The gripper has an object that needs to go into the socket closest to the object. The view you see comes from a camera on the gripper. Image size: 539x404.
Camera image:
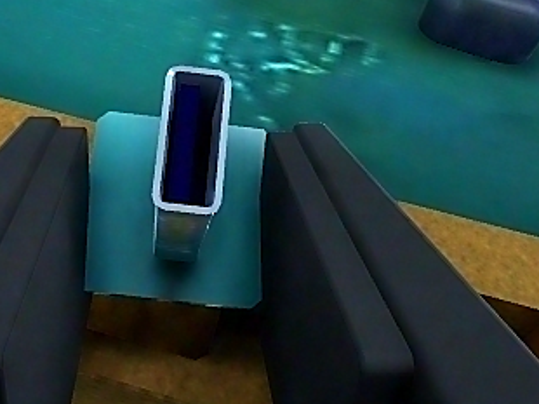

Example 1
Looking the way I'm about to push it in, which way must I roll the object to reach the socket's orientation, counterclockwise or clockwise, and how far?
Clockwise, 11°.

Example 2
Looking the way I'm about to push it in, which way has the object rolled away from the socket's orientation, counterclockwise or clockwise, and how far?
Counterclockwise, 11°.

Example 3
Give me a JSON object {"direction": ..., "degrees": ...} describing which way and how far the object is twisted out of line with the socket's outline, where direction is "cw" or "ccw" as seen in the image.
{"direction": "ccw", "degrees": 11}

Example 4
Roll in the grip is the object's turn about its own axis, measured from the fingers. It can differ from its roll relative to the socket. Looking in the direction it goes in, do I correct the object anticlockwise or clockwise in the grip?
anticlockwise

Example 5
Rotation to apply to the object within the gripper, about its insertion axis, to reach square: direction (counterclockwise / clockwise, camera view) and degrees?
counterclockwise, 5°

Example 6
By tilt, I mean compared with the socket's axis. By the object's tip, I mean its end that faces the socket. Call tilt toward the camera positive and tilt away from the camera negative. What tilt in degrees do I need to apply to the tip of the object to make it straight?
+20°

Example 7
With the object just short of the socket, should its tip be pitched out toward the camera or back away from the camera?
Out toward the camera

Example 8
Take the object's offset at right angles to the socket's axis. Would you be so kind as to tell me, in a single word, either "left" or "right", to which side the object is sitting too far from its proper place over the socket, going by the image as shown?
right
